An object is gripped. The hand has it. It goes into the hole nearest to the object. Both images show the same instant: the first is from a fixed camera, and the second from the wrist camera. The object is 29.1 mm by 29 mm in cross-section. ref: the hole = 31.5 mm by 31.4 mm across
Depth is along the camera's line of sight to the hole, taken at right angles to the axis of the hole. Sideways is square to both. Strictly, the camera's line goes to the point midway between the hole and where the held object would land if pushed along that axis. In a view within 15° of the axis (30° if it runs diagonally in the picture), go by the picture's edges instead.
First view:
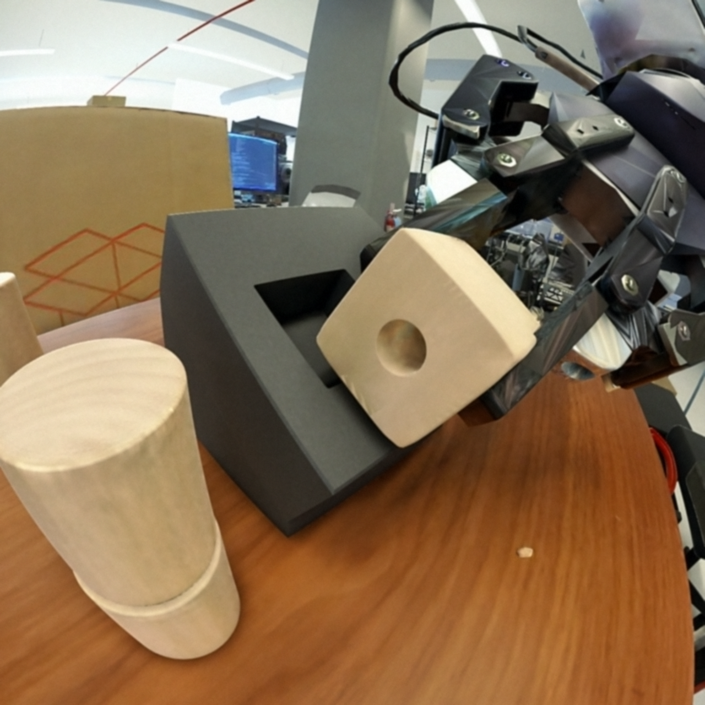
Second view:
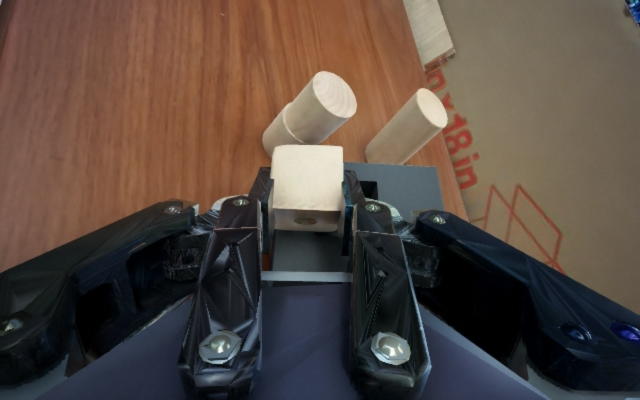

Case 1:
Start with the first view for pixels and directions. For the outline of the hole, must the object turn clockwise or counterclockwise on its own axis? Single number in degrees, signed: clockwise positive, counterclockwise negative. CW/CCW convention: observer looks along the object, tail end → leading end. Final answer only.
0.2

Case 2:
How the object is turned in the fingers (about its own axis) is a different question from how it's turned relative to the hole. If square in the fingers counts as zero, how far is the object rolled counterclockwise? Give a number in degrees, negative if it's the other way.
-0.6

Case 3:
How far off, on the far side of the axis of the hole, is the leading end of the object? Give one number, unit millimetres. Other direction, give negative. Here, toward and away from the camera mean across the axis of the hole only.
-8

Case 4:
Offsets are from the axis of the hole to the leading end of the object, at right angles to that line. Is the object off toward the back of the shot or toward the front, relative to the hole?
Toward the front

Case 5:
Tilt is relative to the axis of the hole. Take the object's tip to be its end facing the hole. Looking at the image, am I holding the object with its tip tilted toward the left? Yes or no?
Yes

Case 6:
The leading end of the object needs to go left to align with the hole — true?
Yes

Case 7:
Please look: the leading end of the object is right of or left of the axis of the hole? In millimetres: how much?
Right, 19 mm

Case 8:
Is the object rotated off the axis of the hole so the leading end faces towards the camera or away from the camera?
Towards

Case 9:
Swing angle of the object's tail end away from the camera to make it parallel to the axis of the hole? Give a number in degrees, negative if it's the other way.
-6.6

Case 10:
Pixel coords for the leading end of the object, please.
[391, 377]

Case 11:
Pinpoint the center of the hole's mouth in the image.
[336, 318]

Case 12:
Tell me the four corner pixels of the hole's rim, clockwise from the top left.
[252, 285], [344, 268], [411, 349], [324, 390]

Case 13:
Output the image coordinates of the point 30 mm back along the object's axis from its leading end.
[484, 284]

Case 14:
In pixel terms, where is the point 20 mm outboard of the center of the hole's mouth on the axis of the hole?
[374, 258]

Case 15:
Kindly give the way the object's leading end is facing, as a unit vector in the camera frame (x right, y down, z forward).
[-0.52, 0.61, 0.60]

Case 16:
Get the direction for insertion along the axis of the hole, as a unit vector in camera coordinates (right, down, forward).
[-0.44, 0.58, 0.69]

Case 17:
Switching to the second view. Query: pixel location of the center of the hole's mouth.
[347, 207]

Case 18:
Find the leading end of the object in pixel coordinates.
[305, 202]

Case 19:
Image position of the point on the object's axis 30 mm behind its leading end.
[307, 175]

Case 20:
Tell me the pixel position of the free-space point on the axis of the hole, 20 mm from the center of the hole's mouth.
[353, 186]

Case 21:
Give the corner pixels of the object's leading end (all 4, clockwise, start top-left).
[277, 173], [336, 176], [335, 232], [273, 230]

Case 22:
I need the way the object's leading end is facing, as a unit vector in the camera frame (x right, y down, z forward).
[-0.06, 0.36, 0.93]

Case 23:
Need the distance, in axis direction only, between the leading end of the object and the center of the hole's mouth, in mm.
3 mm

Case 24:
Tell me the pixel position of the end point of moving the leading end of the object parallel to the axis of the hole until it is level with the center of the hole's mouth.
[305, 204]

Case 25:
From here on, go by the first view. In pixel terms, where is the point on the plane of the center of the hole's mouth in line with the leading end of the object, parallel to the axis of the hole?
[385, 383]
